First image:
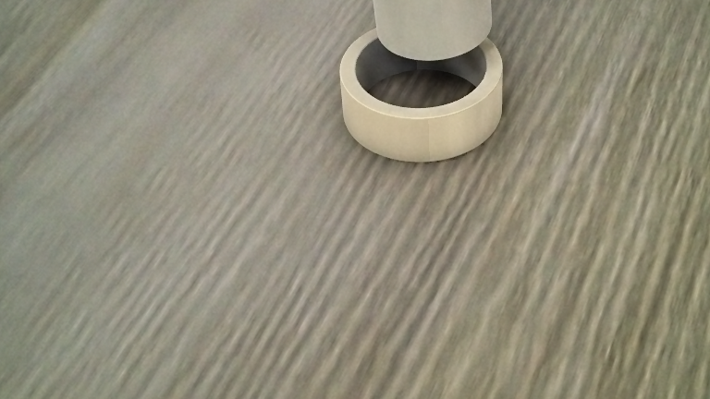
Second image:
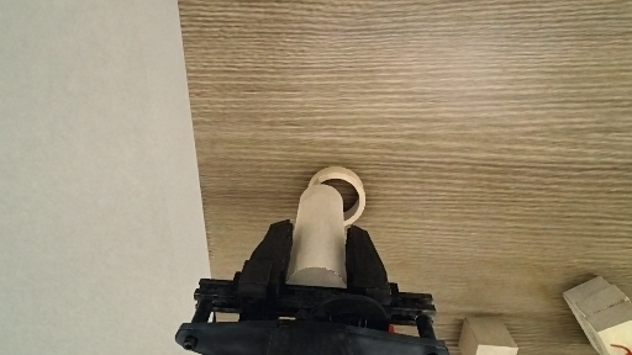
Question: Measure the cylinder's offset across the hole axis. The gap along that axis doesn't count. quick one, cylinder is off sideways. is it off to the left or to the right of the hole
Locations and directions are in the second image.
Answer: to the left

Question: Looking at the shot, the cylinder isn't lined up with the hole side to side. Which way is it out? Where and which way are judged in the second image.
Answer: Left

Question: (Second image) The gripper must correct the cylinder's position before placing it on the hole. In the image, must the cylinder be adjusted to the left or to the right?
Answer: To the right

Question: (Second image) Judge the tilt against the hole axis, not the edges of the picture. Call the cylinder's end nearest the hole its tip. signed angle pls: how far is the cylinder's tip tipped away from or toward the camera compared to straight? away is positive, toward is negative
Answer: -3°

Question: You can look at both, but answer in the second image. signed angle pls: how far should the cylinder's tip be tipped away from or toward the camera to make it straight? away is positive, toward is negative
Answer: +3°

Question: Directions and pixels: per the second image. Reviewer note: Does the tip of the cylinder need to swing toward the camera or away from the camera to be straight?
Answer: The tip needs to swing 3° away from the camera.
